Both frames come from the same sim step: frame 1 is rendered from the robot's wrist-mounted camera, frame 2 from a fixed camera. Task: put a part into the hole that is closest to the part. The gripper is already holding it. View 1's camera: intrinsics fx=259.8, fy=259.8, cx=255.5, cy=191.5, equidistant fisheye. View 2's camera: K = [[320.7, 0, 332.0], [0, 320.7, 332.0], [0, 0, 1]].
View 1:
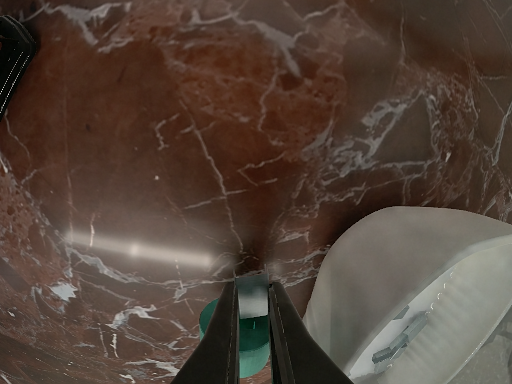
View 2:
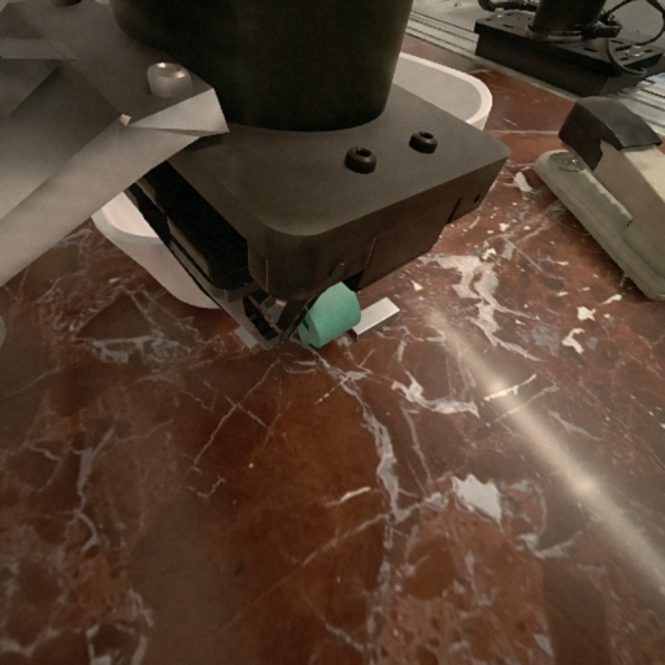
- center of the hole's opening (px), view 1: (238, 320)
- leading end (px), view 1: (253, 312)
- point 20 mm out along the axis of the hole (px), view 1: (241, 288)
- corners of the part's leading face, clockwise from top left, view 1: (237, 309), (266, 304), (269, 314), (239, 319)
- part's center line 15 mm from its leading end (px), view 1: (251, 286)
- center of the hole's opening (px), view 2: (300, 317)
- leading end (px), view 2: (283, 314)
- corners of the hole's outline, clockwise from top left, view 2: (292, 301), (308, 325), (308, 332), (292, 309)
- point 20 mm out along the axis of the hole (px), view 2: (263, 337)
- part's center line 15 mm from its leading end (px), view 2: (258, 333)
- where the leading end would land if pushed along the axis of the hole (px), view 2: (294, 308)
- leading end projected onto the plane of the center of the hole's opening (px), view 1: (251, 321)
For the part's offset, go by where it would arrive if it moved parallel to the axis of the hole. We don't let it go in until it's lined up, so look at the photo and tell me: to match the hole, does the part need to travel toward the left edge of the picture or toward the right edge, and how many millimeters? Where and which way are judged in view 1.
Toward the left edge, 6.0 mm
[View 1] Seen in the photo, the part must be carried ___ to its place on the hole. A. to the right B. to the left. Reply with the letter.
B
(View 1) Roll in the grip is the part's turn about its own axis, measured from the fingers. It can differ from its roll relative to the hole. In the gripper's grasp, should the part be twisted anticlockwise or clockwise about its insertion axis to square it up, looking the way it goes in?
Clockwise
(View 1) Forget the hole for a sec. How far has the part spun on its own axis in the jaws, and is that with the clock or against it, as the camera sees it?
8 degrees against the clock
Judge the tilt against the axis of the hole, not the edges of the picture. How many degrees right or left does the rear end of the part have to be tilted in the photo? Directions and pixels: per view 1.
9° right.
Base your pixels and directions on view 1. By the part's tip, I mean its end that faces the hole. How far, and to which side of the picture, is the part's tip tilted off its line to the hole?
9° to the right
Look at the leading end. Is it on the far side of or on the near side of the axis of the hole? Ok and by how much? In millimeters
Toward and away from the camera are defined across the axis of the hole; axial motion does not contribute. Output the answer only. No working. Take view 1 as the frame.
0.8 mm to the far side
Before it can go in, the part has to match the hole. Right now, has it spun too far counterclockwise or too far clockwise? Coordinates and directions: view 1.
counterclockwise
